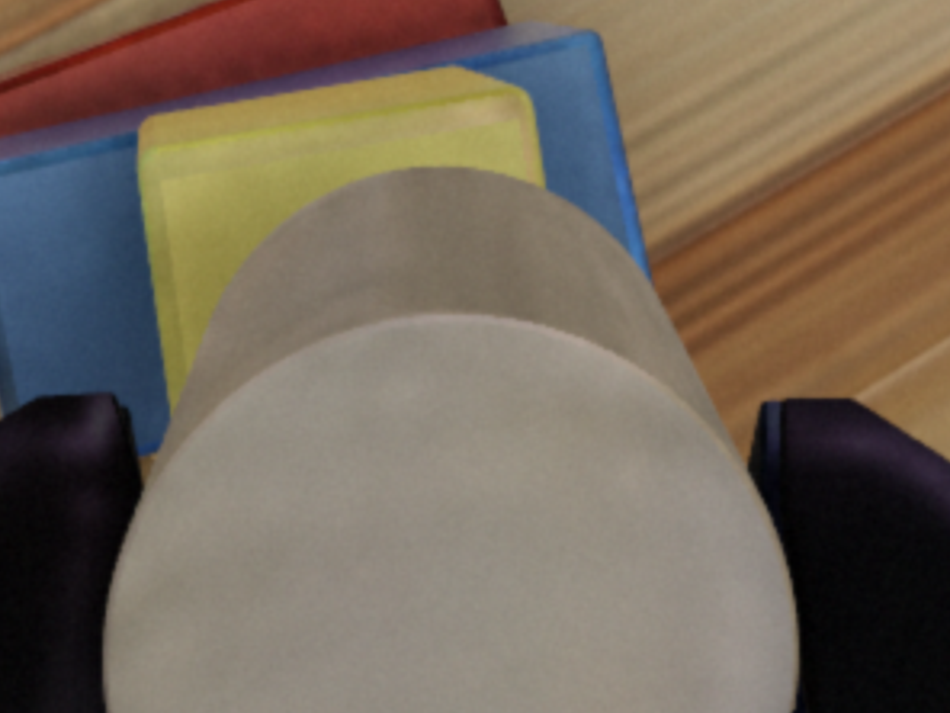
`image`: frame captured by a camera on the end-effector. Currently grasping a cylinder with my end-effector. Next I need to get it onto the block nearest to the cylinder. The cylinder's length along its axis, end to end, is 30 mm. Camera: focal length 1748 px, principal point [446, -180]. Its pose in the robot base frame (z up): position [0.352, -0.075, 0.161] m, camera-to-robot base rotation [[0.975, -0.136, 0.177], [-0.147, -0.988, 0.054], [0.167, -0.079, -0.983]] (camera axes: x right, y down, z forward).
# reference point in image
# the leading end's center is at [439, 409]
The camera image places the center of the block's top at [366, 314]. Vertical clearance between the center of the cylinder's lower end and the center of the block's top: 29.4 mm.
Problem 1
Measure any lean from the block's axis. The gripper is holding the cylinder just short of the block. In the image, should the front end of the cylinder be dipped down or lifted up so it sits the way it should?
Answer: down
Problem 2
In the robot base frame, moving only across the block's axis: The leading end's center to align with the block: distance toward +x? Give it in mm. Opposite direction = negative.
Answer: -0.6
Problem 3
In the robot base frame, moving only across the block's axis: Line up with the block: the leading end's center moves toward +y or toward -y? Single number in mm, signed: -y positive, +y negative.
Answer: 0.3
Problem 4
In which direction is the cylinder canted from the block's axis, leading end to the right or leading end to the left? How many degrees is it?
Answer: 8.3° right
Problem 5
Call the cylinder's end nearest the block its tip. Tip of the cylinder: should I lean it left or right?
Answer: Left.
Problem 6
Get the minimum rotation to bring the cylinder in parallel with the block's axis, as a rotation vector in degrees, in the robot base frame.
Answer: [-4, 9, 0]
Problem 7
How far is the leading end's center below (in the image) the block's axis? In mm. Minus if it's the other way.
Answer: -0.4
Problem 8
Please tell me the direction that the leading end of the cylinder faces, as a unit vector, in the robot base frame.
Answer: [0.16, 0.06, -0.99]
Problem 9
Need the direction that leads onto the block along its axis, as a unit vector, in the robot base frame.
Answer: [0.00, 0.00, -1.00]
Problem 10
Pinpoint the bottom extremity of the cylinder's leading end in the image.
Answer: [438, 655]
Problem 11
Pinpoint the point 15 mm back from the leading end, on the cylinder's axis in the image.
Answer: [444, 515]
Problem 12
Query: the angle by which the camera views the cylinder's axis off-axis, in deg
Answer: 19.0
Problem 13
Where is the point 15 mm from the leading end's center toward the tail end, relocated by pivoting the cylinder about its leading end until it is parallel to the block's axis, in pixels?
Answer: [489, 487]
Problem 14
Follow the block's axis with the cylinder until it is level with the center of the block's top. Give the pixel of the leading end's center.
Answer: [374, 308]
